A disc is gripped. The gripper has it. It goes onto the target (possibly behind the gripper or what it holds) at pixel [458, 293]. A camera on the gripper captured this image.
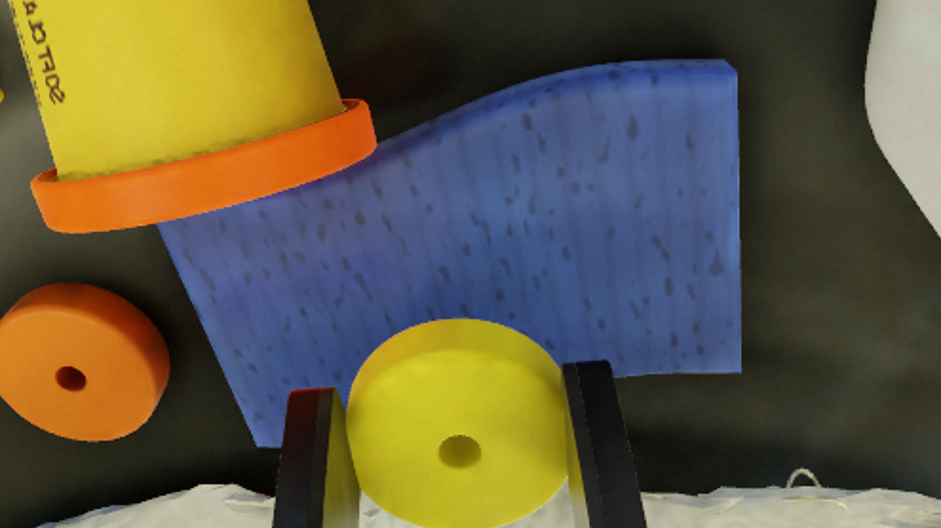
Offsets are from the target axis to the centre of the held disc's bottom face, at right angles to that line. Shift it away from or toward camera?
Toward

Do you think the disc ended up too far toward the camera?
No
